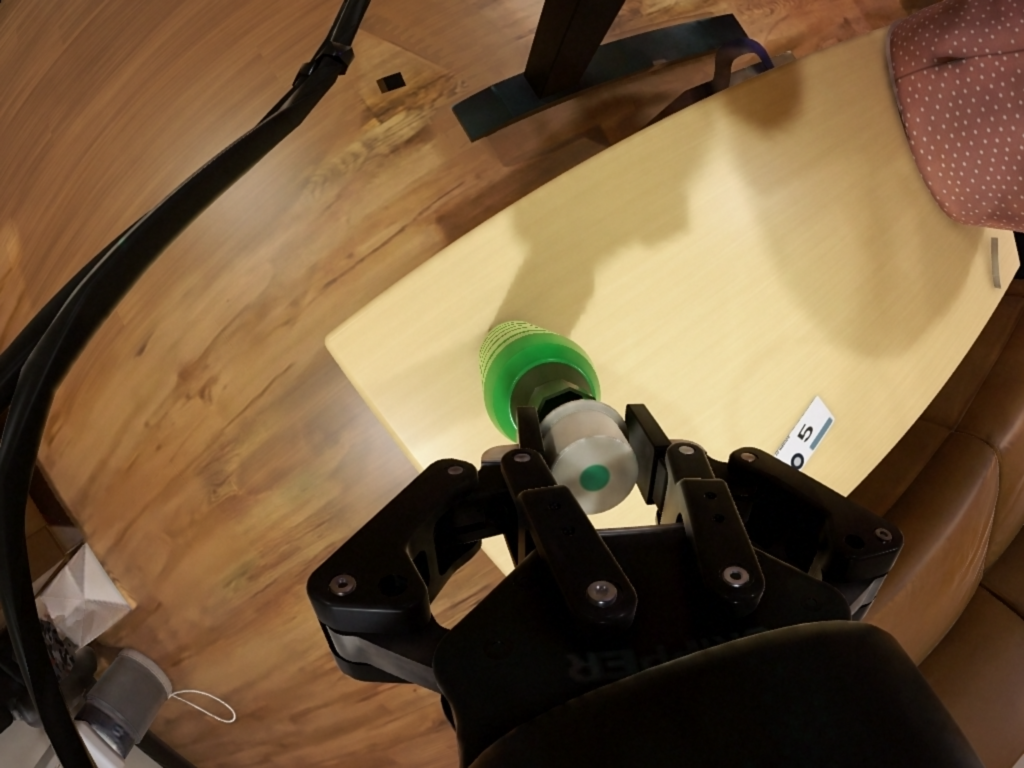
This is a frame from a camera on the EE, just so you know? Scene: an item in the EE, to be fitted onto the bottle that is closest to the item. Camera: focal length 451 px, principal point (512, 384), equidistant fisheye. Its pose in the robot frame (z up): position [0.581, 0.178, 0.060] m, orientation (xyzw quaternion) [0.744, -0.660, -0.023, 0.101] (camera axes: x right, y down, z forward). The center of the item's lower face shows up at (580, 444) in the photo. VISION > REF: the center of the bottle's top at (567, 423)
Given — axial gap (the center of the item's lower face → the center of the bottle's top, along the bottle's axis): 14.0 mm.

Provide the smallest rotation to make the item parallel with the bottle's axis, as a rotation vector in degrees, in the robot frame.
[1, 10, 0]
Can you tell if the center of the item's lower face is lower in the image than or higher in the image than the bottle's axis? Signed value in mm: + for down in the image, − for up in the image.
4
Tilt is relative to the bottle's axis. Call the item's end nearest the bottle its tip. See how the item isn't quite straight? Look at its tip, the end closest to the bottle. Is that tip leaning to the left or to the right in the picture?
Right
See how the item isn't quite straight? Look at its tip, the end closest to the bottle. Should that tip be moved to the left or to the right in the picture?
Left
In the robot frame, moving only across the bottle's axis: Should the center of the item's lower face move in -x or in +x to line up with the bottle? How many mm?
+x, 4 mm
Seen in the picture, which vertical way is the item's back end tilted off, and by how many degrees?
Down, 9.3°
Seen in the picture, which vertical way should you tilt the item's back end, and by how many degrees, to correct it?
Up, 9.3°
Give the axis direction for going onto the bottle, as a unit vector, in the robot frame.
[0.00, 0.00, -1.00]
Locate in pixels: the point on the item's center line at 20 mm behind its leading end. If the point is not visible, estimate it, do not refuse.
(593, 472)
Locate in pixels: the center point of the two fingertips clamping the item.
(579, 428)
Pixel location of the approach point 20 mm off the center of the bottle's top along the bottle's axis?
(580, 438)
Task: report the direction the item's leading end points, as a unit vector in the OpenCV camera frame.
[-0.06, -0.34, 0.94]
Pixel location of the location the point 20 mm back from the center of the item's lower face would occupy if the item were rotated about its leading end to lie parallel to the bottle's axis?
(595, 463)
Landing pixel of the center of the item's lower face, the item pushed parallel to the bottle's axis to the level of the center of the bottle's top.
(572, 433)
